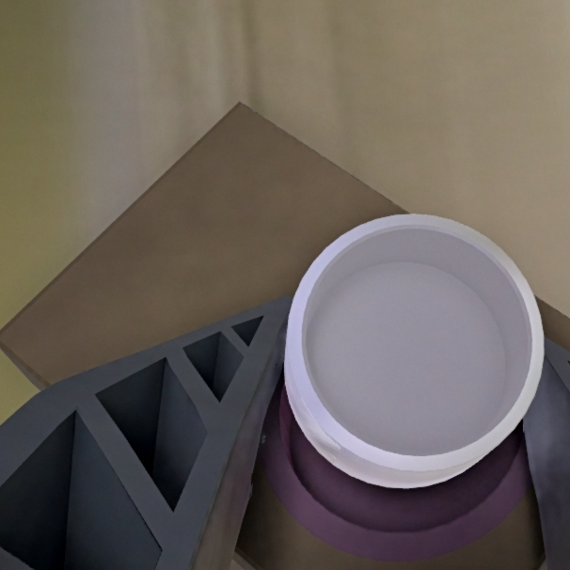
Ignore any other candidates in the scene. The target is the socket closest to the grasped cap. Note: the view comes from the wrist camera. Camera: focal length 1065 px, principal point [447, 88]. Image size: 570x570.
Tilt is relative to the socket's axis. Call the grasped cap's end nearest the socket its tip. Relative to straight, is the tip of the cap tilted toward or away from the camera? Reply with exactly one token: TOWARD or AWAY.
AWAY
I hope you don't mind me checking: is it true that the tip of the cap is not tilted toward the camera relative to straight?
Yes
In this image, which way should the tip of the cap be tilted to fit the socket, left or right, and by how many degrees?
Right, 9 degrees
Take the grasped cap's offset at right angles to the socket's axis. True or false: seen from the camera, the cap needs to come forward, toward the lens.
True
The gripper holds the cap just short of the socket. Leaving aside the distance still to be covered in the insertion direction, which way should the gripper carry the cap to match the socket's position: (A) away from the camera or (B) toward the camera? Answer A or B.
B
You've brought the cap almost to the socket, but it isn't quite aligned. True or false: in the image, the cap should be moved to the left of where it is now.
True
